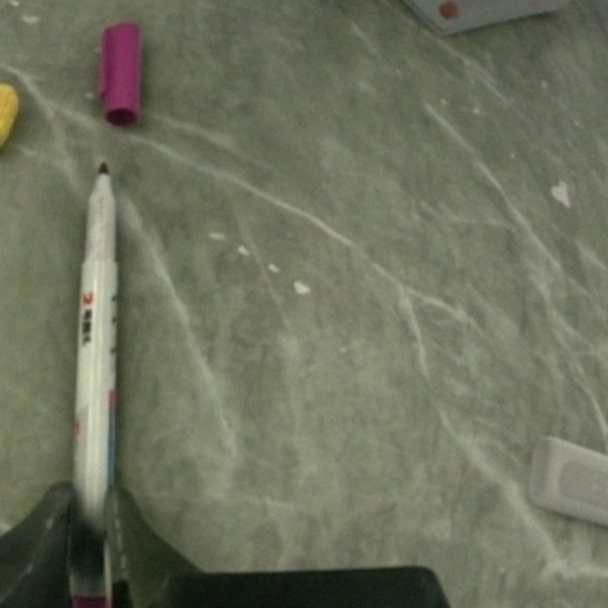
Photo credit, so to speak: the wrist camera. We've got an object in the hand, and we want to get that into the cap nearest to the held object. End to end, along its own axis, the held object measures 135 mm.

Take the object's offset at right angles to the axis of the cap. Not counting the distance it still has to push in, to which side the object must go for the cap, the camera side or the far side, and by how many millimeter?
To the camera side, 1.5 mm.
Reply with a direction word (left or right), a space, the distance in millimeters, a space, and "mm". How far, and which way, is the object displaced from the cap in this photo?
left 5.0 mm
